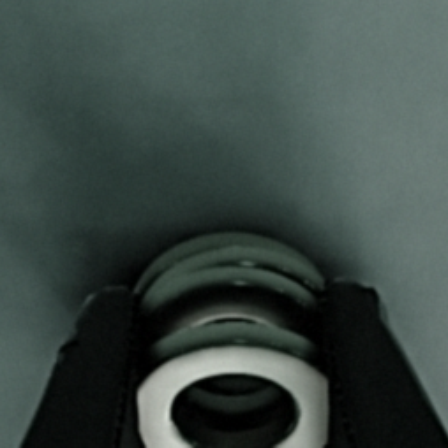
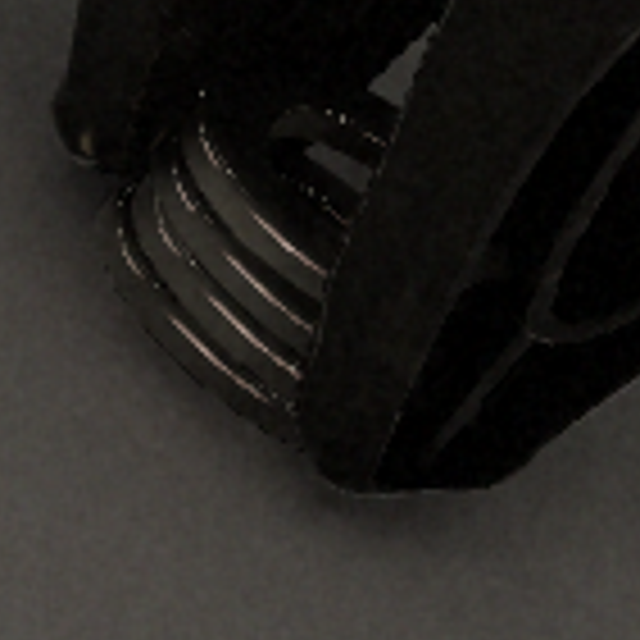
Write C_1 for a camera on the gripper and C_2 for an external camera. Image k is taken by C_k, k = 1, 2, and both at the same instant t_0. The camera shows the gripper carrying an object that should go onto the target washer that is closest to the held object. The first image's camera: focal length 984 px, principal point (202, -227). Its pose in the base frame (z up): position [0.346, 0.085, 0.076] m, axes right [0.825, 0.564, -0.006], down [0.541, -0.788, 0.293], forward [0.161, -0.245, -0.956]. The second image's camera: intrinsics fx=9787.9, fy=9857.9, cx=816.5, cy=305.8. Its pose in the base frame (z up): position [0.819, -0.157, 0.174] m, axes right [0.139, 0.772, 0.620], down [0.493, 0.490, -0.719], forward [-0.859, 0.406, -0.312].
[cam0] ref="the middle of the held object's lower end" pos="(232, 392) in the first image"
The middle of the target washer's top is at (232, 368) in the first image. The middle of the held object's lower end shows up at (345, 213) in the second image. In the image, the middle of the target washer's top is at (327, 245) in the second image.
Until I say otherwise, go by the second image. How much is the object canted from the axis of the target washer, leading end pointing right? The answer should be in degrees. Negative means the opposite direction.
4.1

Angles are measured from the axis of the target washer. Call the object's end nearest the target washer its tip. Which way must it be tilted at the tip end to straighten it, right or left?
left

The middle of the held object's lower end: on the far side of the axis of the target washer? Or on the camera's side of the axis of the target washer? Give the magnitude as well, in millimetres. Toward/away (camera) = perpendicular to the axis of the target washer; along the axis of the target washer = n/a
camera's side, 0.4 mm

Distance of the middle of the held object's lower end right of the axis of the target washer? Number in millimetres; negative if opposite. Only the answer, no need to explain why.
-0.3

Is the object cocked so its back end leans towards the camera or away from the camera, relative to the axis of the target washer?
towards

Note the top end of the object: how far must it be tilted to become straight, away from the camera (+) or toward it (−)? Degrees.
7.5°
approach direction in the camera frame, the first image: [0.01, -0.29, 0.96]
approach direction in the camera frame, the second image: [-0.62, 0.72, 0.31]
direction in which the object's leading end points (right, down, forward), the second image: [-0.54, 0.72, 0.44]
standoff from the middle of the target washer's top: 2.0 mm
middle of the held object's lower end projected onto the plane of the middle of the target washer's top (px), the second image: (321, 243)
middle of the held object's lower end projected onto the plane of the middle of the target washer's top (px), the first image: (232, 372)
